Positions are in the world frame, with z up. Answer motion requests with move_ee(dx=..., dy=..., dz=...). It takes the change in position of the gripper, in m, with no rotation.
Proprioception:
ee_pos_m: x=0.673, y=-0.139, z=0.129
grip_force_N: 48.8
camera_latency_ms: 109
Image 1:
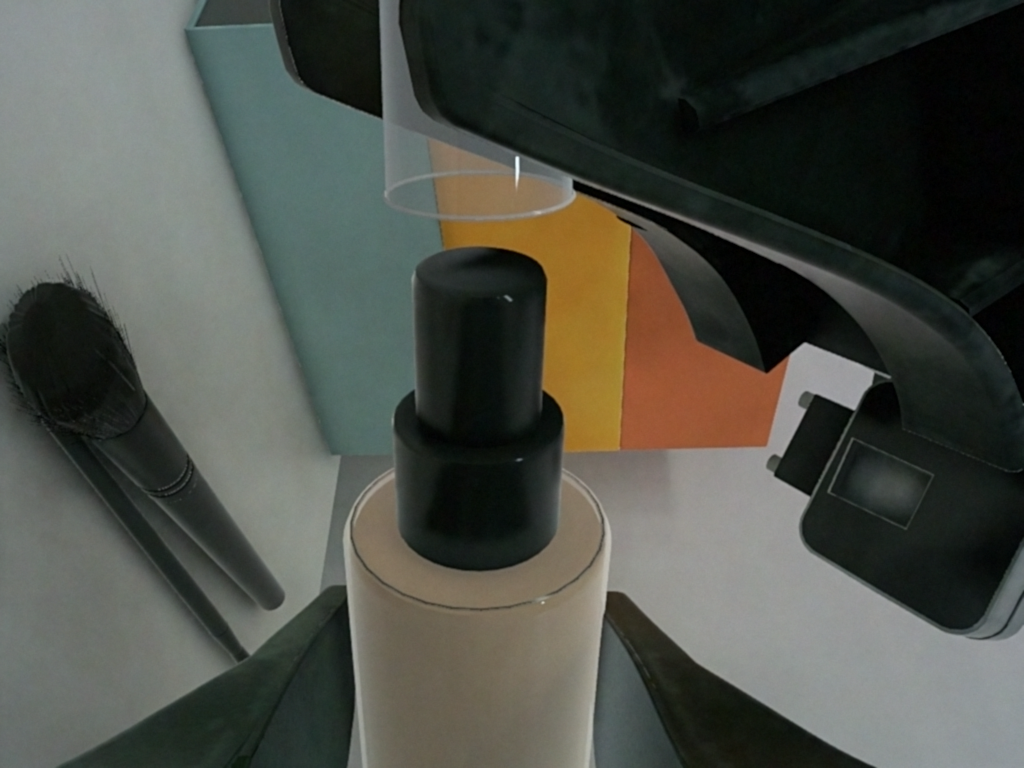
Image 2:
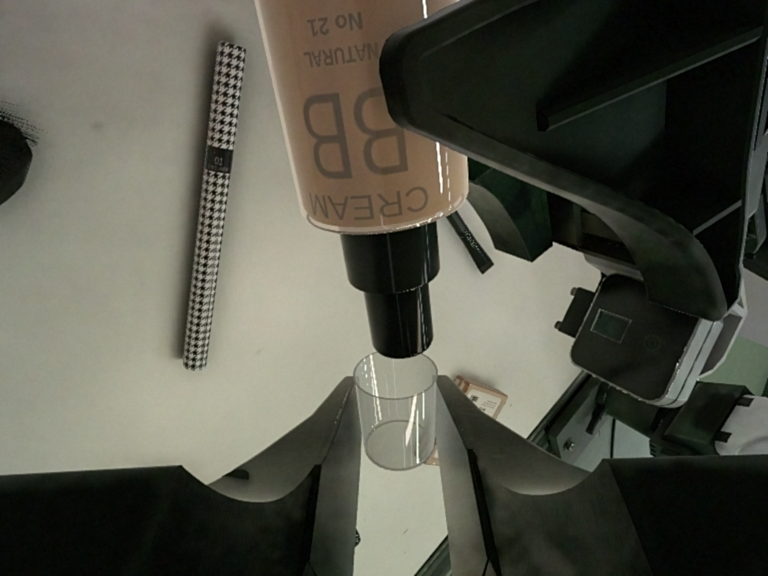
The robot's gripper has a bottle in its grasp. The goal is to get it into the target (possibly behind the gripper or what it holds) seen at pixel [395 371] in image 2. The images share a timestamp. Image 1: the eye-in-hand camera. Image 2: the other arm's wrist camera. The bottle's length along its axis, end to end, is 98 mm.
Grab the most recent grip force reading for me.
48.8 N
